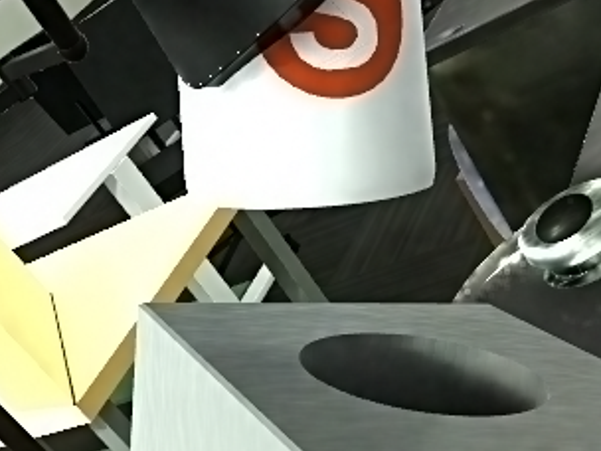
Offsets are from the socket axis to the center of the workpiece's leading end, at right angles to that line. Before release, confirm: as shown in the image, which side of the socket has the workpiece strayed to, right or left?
Left

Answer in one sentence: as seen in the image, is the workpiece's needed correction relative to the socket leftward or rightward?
Its needed correction is rightward.

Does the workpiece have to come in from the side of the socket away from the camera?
Yes

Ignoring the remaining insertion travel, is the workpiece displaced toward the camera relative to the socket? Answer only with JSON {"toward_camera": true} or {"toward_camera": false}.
{"toward_camera": false}

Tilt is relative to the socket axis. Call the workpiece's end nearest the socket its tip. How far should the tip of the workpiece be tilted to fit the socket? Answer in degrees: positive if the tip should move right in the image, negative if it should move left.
-11°
